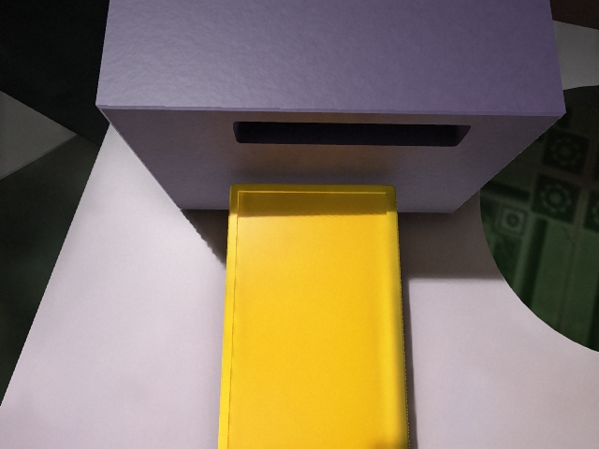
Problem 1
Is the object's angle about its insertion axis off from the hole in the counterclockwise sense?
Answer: Yes.
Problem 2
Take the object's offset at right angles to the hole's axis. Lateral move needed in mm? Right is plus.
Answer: 8 mm
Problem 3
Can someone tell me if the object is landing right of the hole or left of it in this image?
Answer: It's landing left of it.
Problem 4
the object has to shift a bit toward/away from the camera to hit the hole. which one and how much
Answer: toward, 22 mm
